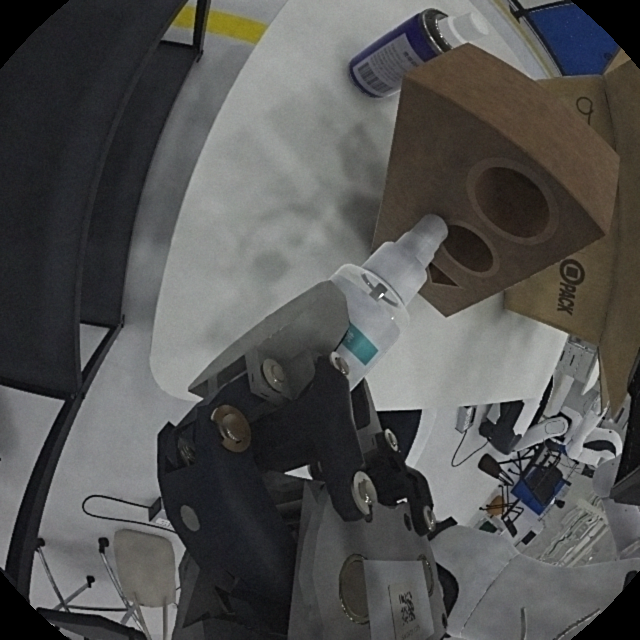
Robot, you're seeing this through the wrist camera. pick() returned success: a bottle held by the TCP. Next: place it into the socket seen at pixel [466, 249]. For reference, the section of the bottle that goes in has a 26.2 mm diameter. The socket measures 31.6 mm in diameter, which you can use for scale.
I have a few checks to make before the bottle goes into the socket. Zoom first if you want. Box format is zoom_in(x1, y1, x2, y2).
zoom_in(320, 120, 600, 400)
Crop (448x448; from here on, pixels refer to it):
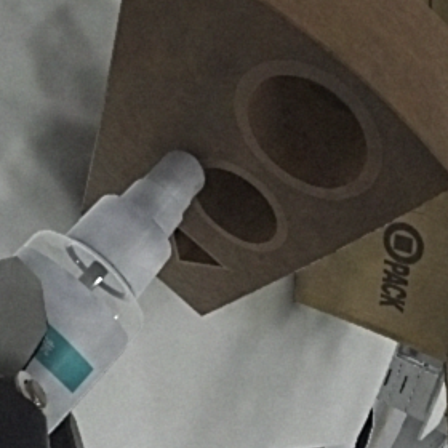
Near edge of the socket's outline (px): (254, 186)
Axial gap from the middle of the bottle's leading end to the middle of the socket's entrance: 2.3 mm
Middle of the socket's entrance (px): (234, 207)
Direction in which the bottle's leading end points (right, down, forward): [0.68, -0.74, 0.05]
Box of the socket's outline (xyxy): [193, 168, 277, 243]
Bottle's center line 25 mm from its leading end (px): (140, 221)
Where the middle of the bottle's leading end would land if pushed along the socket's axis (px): (191, 163)
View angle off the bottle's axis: 57°
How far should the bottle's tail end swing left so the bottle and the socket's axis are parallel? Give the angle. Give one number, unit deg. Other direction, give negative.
-1
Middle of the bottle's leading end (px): (187, 167)
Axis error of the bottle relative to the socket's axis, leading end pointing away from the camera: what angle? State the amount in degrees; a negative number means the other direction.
0
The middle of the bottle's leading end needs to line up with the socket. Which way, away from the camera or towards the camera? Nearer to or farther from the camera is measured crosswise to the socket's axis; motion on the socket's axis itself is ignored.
Away
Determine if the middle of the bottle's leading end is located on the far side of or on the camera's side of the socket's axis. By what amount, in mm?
4.0 mm to the camera's side
